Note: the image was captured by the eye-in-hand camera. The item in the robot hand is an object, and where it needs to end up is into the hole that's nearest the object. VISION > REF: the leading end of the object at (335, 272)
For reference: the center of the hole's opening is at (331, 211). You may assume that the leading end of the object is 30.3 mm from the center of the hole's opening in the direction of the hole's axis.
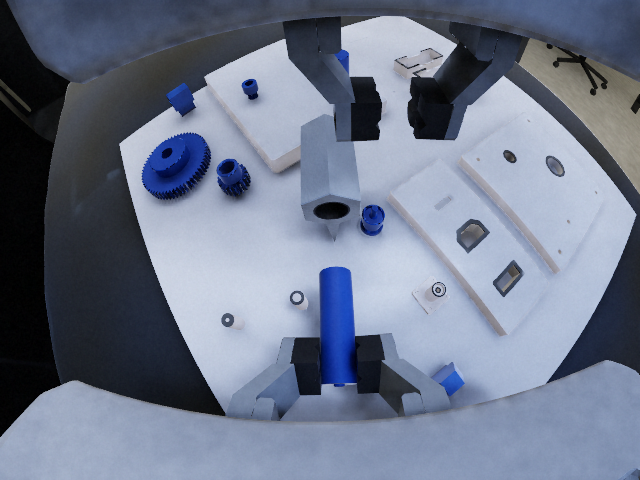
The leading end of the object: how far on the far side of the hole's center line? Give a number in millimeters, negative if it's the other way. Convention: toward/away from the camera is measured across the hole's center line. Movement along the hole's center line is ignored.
2

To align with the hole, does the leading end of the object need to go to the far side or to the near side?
near side

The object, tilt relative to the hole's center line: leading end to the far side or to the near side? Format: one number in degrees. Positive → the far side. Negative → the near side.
10

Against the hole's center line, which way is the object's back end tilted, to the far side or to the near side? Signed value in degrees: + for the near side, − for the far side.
10
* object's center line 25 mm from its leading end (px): (337, 326)
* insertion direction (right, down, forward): [-0.04, -0.92, 0.38]
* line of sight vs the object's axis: 64 deg
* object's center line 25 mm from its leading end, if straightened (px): (338, 327)
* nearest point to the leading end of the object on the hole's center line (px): (335, 271)
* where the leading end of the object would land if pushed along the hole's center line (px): (331, 213)
